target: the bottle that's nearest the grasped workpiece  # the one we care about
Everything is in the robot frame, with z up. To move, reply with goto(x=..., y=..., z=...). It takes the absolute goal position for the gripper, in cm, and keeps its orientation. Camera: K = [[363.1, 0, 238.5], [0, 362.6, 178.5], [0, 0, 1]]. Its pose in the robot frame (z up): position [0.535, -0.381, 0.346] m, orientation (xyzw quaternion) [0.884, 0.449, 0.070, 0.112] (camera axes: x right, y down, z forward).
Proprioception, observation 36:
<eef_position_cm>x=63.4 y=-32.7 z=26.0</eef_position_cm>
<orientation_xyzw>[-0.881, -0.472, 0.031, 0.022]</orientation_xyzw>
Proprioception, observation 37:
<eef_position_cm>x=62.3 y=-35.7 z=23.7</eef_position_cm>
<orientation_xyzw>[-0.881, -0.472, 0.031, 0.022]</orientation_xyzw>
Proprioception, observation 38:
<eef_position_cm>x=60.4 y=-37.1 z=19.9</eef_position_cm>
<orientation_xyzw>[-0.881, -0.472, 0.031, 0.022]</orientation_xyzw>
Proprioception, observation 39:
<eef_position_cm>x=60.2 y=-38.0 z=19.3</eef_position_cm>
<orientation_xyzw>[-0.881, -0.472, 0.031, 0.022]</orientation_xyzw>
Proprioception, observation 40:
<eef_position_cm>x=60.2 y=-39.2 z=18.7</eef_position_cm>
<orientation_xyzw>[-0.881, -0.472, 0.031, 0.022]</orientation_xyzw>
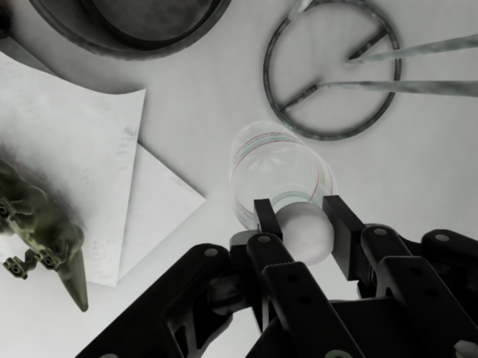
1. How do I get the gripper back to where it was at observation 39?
goto(x=60.2, y=-38.0, z=19.3)
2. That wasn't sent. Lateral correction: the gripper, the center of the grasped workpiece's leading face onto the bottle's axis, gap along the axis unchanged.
goto(x=60.2, y=-39.2, z=18.7)
